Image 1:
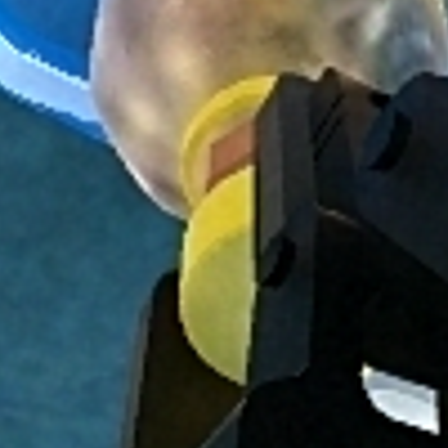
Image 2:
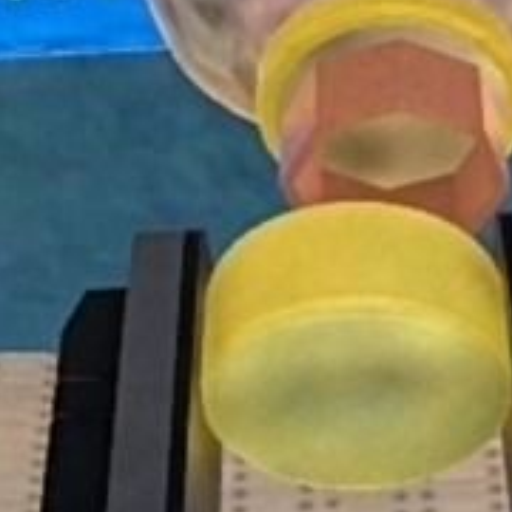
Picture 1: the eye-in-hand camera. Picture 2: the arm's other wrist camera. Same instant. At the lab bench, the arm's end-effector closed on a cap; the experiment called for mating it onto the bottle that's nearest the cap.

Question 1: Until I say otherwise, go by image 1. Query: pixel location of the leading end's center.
(294, 248)
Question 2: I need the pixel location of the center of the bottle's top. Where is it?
(280, 214)
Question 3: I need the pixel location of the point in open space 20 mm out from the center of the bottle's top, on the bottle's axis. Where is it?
(285, 298)
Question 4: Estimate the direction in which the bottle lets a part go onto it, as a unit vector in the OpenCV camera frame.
[-0.03, -0.33, 0.94]
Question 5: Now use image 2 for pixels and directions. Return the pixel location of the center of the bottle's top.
(395, 185)
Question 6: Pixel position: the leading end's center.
(355, 297)
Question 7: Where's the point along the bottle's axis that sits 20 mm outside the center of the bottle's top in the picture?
(400, 334)
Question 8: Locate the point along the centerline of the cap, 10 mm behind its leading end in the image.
(356, 378)
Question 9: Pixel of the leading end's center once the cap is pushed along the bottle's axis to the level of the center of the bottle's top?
(354, 191)
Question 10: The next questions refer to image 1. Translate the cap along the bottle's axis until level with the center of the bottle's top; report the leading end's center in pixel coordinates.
(289, 190)
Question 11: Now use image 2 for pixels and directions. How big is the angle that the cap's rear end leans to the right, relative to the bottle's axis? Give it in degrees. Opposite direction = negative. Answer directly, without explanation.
0
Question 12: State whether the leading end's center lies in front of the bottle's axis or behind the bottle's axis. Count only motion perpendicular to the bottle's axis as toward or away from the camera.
Behind
